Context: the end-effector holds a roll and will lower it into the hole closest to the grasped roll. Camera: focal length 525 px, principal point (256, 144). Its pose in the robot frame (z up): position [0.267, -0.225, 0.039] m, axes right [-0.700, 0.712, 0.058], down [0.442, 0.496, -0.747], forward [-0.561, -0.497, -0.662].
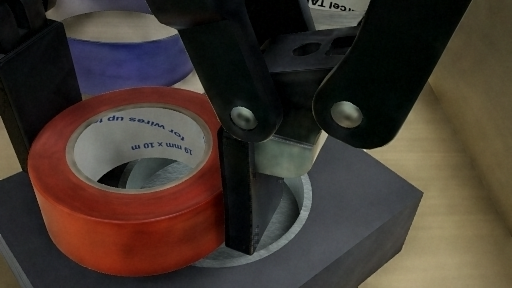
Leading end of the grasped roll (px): (148, 196)
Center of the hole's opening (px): (216, 186)
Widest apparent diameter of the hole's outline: 179 px
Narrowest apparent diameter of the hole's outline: 129 px
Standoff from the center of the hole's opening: 10.2 mm
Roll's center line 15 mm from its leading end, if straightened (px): (143, 156)
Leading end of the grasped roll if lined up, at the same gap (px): (216, 162)
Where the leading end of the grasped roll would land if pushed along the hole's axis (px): (151, 221)
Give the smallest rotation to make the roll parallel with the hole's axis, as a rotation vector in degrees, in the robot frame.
[-3, 1, 0]
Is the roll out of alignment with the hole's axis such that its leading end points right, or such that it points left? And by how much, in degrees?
Right, 1.1°
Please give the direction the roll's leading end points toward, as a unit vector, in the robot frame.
[0.01, 0.05, -1.00]
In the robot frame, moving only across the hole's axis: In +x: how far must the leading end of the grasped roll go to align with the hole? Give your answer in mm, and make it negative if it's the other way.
-22.8
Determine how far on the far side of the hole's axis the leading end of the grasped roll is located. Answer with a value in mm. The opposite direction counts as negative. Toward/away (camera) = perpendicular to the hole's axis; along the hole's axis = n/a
-12.1
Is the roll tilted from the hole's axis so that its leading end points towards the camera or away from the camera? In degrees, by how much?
Towards, 2.6°
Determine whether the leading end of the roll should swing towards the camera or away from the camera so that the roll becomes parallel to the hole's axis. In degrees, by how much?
Away, 2.6°
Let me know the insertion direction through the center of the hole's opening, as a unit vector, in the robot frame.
[0.00, 0.00, -1.00]
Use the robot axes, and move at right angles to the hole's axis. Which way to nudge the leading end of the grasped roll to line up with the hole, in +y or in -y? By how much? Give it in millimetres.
+y, 2.4 mm
